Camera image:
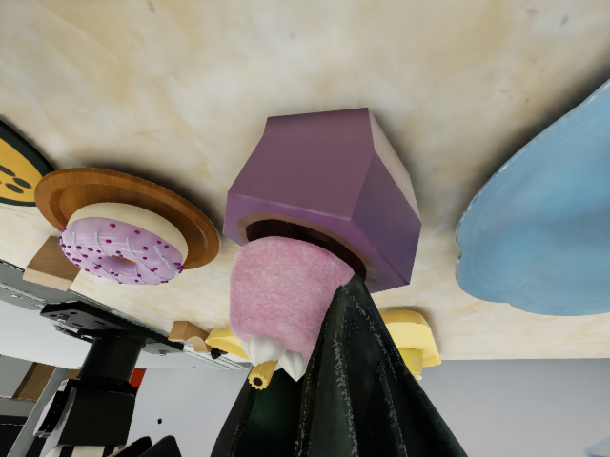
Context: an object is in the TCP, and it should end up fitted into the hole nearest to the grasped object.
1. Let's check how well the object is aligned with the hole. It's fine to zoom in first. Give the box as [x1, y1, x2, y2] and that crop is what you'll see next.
[80, 120, 390, 430]
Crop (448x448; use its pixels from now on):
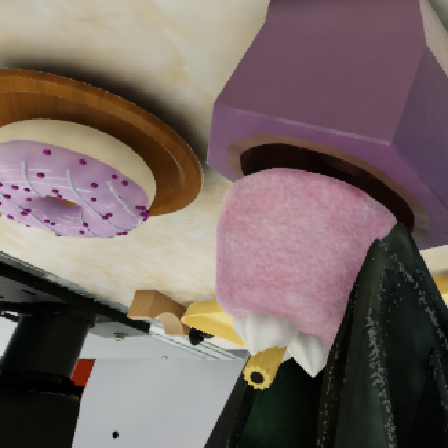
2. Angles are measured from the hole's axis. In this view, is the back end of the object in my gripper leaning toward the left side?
No
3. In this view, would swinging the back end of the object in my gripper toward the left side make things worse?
No
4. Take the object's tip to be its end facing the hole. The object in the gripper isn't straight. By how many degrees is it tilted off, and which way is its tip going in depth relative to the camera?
9°, tip away from the camera
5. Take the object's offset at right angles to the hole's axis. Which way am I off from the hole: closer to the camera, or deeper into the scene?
Closer to the camera.
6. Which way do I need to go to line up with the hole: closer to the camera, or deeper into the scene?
Deeper into the scene.
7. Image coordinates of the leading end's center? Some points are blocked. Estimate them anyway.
(314, 218)
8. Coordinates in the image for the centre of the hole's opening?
(324, 197)
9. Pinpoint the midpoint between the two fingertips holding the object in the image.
(359, 254)
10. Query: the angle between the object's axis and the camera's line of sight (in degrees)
64
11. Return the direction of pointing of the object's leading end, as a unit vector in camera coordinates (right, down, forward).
[0.23, -0.78, 0.57]
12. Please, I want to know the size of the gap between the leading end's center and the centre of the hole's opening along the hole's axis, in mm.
9
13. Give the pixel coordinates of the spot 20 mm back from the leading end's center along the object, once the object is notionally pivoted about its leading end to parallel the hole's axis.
(289, 280)
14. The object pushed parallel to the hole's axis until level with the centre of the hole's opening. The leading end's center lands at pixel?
(324, 193)
